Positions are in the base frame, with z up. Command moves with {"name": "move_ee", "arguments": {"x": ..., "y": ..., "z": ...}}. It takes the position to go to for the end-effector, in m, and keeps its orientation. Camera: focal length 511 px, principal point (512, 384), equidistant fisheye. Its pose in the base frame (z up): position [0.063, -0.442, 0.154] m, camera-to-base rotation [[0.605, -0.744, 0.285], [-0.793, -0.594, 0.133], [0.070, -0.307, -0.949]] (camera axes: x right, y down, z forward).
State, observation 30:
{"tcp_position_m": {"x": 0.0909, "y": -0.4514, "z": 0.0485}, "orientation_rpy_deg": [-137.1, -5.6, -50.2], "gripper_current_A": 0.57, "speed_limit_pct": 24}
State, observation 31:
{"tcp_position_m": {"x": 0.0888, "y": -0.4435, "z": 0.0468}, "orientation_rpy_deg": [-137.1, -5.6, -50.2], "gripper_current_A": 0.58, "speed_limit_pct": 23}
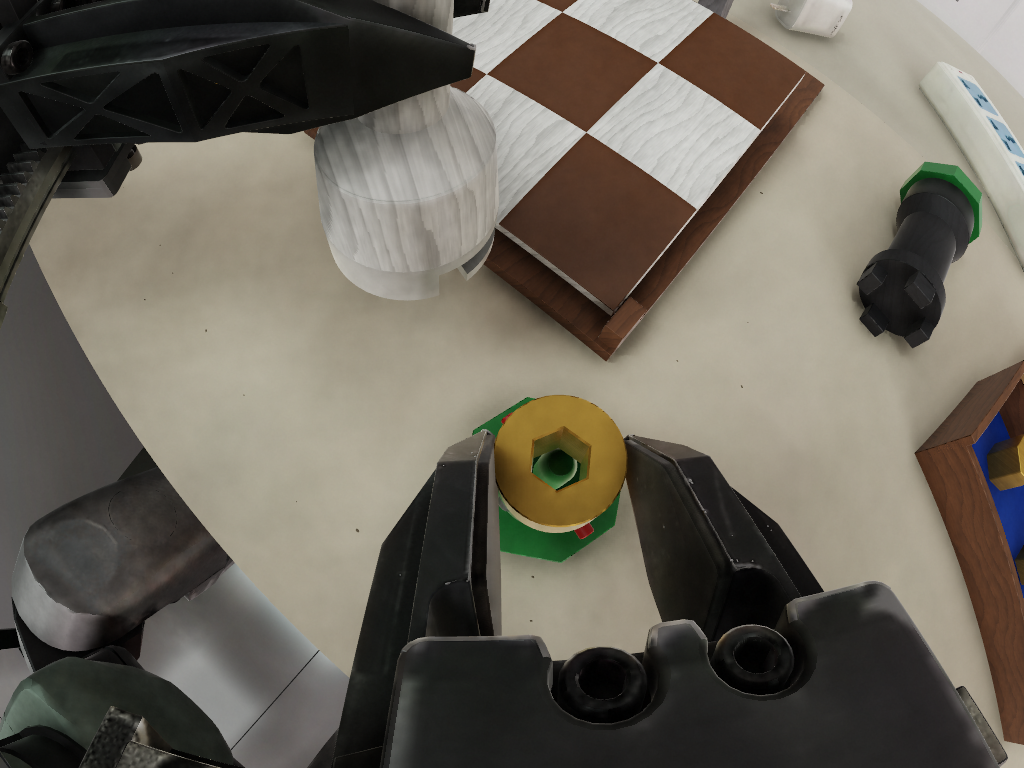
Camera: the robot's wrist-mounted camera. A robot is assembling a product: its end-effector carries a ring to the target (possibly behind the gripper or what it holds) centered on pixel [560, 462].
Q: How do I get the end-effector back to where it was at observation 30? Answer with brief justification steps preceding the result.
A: Now at {"x": 0.0888, "y": -0.4435, "z": 0.0468}
Move by {"x": 0.0021, "y": -0.0079, "z": 0.0017}
x: 0.0888 + 0.0021 = 0.0909
y: -0.4435 - 0.0079 = -0.4514
z: 0.0468 + 0.0017 = 0.0485
Answer: {"name": "move_ee", "arguments": {"x": 0.0909, "y": -0.4514, "z": 0.0485}}
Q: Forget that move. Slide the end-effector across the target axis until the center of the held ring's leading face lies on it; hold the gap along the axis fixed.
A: {"name": "move_ee", "arguments": {"x": 0.0922, "y": -0.4429, "z": 0.0468}}
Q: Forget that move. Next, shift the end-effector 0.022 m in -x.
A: {"name": "move_ee", "arguments": {"x": 0.0668, "y": -0.4435, "z": 0.0468}}
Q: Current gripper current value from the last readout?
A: 0.58 A
